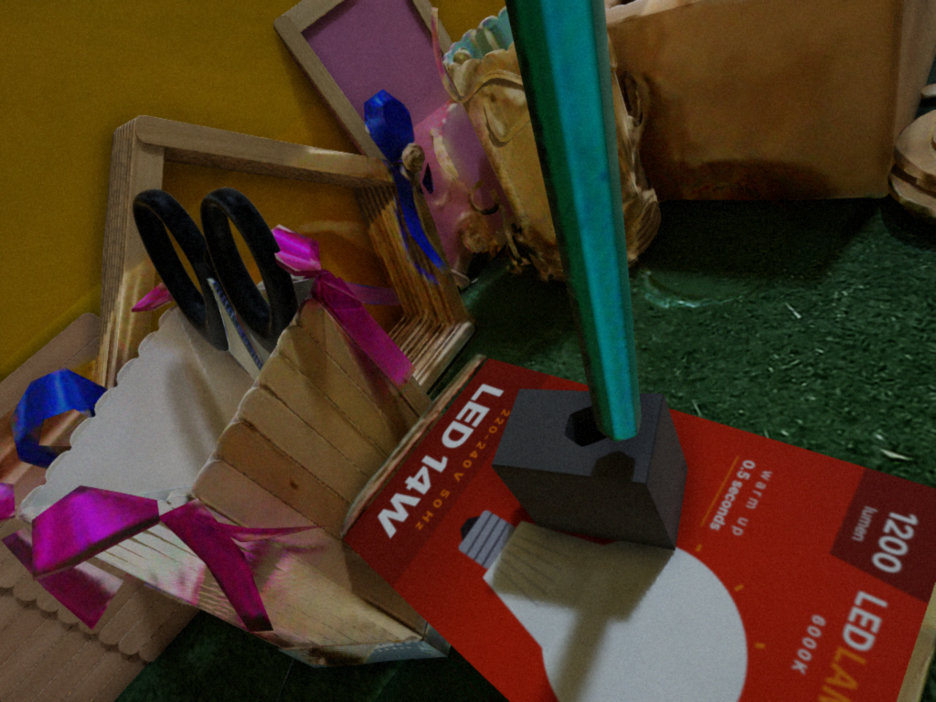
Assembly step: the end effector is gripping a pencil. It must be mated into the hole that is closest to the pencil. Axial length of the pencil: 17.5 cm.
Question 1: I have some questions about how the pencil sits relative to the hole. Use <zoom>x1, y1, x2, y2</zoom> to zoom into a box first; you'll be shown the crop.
<zoom>490, 270, 760, 540</zoom>
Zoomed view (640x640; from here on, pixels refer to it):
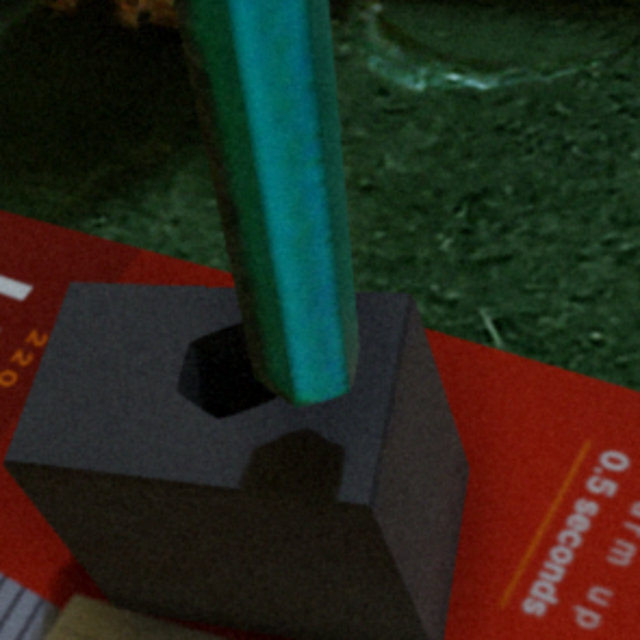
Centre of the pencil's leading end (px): (307, 365)
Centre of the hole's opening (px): (232, 369)
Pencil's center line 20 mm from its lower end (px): (281, 198)
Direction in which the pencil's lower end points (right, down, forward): [0.29, 0.61, 0.74]
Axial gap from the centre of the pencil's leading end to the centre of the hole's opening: 7 mm
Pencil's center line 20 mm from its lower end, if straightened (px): (228, 186)
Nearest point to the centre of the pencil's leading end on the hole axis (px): (205, 316)
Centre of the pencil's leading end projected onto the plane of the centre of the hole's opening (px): (330, 419)
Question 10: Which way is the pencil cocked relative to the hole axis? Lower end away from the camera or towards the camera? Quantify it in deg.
7 degrees away
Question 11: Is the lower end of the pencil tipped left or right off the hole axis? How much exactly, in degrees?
7 degrees left
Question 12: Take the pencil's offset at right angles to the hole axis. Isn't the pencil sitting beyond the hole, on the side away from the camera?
No
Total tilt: 10 degrees
